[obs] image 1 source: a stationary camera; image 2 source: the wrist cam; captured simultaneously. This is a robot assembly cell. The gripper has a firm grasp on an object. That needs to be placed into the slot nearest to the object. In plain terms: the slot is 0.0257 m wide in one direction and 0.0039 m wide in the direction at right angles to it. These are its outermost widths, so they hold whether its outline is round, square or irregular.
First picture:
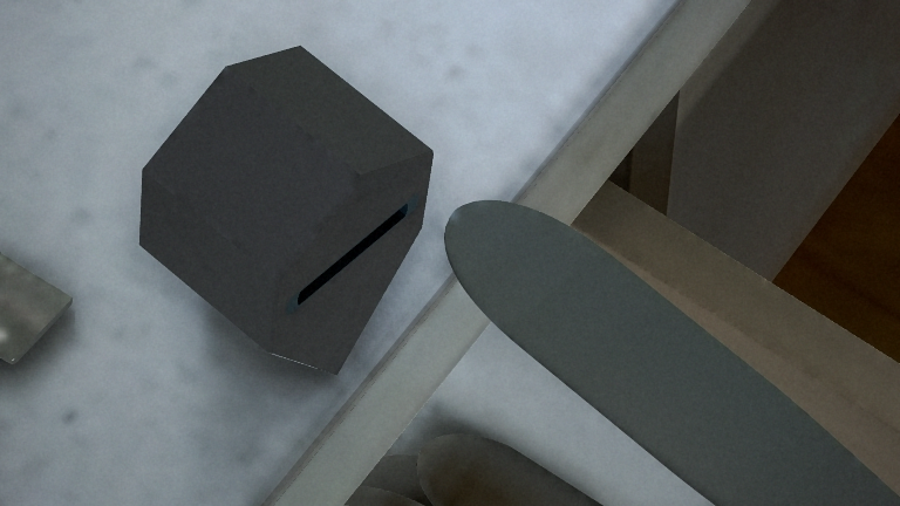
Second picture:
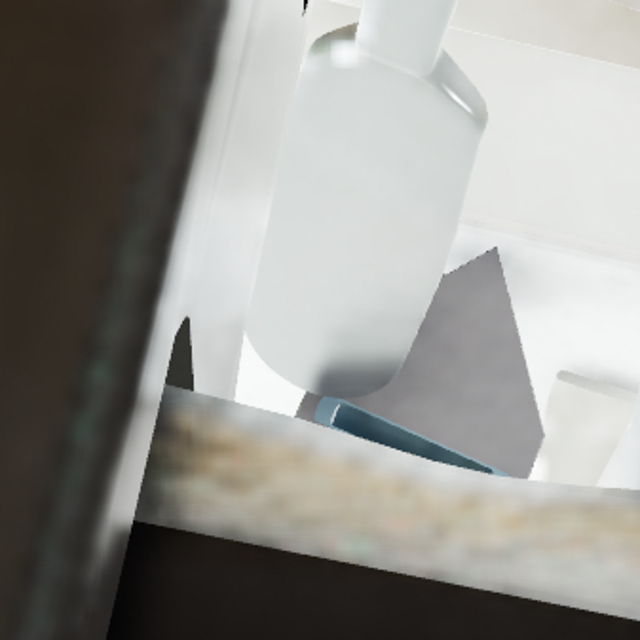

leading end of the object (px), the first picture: x=455, y=210
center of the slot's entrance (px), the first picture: x=353, y=253
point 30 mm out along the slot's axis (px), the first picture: x=492, y=367
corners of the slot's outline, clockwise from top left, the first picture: x=298, y=293, x=408, y=201, x=406, y=215, x=296, y=307
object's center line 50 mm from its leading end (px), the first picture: x=689, y=401
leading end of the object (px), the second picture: x=305, y=387
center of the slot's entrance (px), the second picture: x=412, y=447
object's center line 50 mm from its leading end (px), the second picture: x=347, y=256
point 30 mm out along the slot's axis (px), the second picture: x=445, y=385
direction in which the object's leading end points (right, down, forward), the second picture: [-0.18, 0.49, 0.85]
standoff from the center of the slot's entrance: 5.8 mm
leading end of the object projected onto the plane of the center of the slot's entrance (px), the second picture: x=301, y=399
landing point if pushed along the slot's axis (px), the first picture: x=429, y=189

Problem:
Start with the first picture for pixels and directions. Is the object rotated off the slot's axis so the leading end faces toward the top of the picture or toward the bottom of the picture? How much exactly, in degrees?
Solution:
up, 1°

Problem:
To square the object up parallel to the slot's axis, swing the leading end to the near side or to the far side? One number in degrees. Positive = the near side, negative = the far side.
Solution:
0

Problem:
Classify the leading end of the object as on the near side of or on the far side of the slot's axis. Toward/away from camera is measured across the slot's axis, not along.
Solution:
far side

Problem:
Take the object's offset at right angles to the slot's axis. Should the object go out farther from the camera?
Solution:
No

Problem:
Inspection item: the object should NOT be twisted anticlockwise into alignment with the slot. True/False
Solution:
True

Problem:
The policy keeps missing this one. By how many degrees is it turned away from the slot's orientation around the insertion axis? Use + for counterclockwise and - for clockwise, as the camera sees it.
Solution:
2°

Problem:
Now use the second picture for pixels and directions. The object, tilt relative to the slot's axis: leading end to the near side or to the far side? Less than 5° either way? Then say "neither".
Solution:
neither

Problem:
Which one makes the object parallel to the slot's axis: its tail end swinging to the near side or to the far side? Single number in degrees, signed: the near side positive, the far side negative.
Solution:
1

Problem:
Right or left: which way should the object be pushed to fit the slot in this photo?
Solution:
It should be pushed to the right.

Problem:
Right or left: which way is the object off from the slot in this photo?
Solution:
It's off to the left.
